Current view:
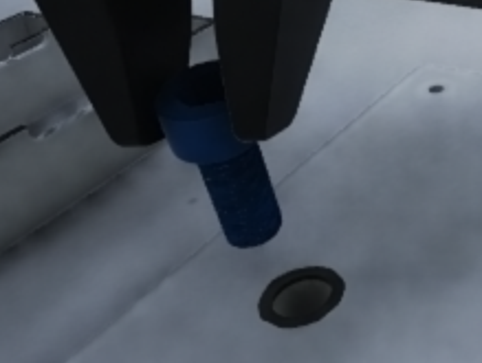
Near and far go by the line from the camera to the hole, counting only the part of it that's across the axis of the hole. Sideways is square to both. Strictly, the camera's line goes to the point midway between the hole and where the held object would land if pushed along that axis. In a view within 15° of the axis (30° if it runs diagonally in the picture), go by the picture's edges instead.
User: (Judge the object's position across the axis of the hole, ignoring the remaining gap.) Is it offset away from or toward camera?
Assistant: Away
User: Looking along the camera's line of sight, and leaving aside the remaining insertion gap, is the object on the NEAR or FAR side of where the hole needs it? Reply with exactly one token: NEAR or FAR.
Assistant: FAR
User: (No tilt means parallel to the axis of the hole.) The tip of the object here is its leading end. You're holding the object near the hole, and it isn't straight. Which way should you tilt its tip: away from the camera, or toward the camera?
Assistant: toward
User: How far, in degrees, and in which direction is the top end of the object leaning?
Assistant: 4.1° to the left
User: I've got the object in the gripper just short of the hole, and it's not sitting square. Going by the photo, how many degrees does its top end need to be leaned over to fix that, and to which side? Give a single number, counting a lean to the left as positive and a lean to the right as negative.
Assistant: -4.1°
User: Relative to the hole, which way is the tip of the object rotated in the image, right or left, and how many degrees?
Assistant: Right, 4.1 degrees
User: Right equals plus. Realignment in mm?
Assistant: 4.4 mm
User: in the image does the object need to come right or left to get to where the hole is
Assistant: right
